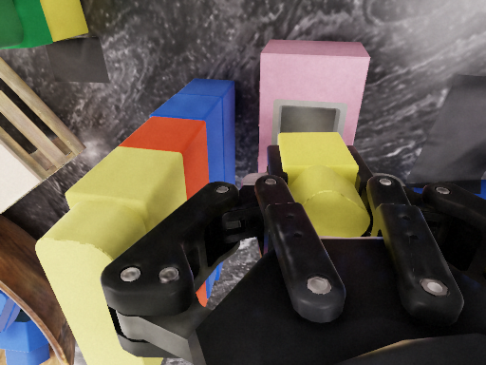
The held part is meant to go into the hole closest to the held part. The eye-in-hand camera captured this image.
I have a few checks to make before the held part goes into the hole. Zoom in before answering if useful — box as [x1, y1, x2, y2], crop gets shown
[200, 110, 430, 340]
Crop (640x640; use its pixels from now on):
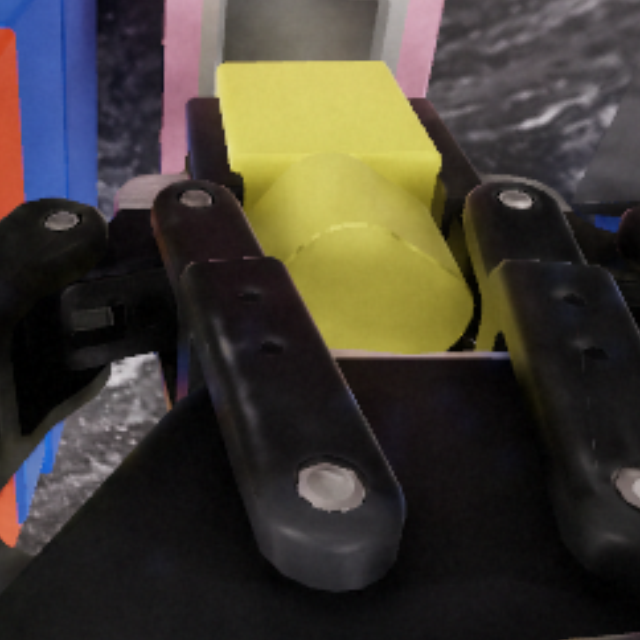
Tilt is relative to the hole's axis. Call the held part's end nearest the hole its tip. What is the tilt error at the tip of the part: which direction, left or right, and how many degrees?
Left, 9°
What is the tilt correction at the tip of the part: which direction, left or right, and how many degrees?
Right, 9°
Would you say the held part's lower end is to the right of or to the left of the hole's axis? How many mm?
0.8 mm right
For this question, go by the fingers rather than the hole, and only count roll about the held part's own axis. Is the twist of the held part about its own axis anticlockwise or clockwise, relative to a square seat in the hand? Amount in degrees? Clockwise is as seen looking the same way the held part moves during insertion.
1 degree anticlockwise
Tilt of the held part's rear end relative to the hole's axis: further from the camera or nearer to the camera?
Nearer
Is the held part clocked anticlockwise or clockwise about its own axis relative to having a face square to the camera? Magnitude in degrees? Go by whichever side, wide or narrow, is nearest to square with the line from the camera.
19 degrees clockwise
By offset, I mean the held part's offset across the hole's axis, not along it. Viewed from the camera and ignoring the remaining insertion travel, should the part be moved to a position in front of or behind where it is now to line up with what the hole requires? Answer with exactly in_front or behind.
in_front
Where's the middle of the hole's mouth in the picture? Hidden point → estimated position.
(295, 68)
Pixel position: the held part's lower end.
(295, 137)
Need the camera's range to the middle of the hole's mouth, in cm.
20.6 cm
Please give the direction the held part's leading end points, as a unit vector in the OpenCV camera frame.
[0.03, -0.50, 0.86]
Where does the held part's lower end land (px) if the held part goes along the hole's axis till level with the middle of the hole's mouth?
(299, 74)
